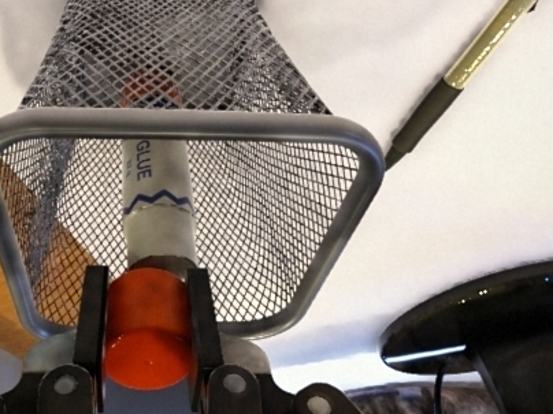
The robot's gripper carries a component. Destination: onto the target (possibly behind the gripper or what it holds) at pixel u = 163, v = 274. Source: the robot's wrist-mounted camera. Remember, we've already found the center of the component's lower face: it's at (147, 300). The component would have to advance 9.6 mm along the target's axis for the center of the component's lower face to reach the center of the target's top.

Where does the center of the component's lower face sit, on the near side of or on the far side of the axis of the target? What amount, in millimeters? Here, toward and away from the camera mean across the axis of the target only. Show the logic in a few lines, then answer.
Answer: Leading end at (147, 300), target at (163, 274)
Gap along the axis ≈ 9.6 mm
Pushed straight on, it lands at (146, 275)
Its miss has a component of 0.3 px to the near side
Scale that way ≈ 1.72 px/mm
Offset = 0.3 / 1.72 = 0.2 mm
=> 0.2 mm to the near side
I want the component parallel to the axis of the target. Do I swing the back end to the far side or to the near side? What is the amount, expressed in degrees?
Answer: 15° to the far side
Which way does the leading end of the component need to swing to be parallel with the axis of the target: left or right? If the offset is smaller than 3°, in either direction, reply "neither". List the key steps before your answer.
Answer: Leading end at (147, 300)
20 mm back along its center line: (148, 349)
If it were straight, that would be at (149, 359)
The difference has a component of 0.2 px left
At about 3.51 px/mm, that's 0.2 / 3.51 = 0.1 mm
Its back end leans asin(0.1 / 20) = 0° that way
=> neither
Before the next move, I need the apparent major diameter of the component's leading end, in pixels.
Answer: 86
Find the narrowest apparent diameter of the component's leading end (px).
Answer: 62
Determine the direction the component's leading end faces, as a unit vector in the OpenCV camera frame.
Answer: [-0.06, -0.62, 0.78]
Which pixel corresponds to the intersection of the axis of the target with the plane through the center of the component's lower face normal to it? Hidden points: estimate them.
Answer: (164, 299)
